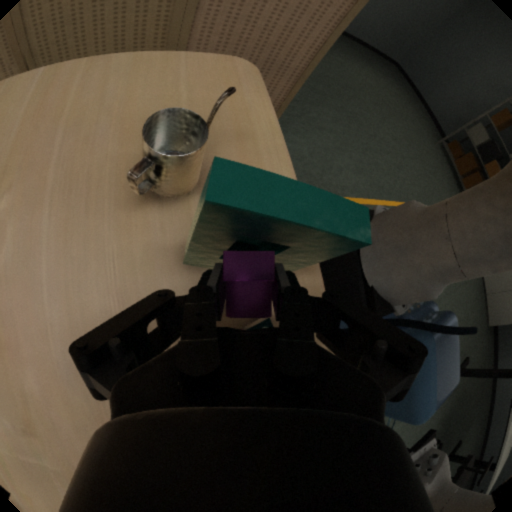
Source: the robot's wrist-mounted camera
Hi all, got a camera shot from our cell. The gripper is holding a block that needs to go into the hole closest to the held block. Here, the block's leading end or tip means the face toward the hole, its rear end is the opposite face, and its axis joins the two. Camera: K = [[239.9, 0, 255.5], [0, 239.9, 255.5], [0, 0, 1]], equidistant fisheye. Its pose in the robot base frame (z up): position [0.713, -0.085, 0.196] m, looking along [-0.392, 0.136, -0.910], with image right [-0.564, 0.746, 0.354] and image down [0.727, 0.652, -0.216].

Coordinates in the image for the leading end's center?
[249, 259]

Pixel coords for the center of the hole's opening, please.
[249, 253]

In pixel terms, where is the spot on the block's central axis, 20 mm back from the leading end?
[248, 287]

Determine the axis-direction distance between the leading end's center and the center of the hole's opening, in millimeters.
7.7

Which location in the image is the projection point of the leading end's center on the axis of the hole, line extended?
[248, 263]

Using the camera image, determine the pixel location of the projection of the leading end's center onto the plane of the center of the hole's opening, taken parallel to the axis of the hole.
[250, 248]

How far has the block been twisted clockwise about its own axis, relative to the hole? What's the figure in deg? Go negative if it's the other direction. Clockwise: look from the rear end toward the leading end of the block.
-19

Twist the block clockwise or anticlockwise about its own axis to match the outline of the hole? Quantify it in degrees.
19° clockwise

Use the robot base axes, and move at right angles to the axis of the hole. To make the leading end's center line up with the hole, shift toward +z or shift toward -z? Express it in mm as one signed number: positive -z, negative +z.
+11.6

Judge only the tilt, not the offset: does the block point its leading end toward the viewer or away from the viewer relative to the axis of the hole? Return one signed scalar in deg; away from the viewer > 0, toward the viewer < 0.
-5

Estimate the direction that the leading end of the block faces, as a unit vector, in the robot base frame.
[-0.78, -0.62, 0.06]

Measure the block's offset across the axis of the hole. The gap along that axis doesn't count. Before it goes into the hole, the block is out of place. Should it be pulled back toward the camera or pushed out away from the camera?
Pushed out

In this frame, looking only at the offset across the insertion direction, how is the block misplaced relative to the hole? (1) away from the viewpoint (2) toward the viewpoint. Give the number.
2

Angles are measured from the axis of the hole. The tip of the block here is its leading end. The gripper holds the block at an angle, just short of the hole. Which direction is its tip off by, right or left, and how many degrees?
Left, 6 degrees

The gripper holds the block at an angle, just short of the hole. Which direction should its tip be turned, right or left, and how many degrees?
Right, 6 degrees

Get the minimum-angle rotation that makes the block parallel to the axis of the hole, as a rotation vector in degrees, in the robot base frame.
[2, -3, -7]
